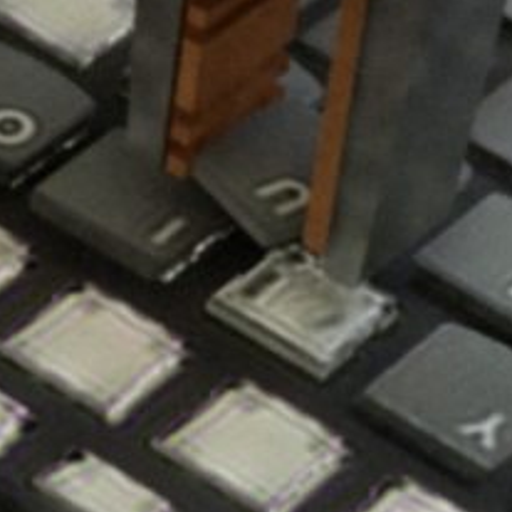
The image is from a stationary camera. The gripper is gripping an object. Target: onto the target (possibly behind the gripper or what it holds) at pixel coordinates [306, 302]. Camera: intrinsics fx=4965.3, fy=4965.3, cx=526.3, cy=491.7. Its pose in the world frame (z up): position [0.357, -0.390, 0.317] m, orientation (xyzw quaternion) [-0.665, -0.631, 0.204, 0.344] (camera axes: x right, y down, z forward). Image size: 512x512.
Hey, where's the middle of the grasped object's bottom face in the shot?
(283, 177)
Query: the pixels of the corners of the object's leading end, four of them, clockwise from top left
(172, 154), (302, 107), (394, 200), (264, 249)
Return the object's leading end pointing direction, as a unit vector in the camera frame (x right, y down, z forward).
[-0.15, 0.72, 0.68]
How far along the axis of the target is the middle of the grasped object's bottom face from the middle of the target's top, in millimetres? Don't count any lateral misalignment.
7.8 mm
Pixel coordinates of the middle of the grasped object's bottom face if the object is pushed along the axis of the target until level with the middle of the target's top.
(273, 238)
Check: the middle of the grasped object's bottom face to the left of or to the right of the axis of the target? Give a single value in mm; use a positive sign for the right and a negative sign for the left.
-4.2
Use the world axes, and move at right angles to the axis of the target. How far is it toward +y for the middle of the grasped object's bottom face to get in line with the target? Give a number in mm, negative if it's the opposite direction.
2.5
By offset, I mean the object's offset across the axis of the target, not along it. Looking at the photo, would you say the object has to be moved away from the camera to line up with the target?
No
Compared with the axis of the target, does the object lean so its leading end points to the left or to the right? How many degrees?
right, 1°
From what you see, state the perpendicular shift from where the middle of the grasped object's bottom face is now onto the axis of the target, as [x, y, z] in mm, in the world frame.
[8.9, 2.5, 0.0]
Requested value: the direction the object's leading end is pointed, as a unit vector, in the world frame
[0.00, 0.01, -1.00]
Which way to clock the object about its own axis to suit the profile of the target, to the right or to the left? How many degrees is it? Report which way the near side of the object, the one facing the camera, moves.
right, 18°
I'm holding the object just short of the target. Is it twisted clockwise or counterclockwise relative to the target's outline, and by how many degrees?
Clockwise, 18 degrees.
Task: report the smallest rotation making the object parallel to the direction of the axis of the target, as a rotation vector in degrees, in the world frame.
[-1, 0, 0]
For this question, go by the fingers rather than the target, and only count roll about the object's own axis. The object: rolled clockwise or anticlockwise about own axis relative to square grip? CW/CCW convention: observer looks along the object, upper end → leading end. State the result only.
clockwise
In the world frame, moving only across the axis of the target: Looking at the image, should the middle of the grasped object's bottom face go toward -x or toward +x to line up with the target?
+x
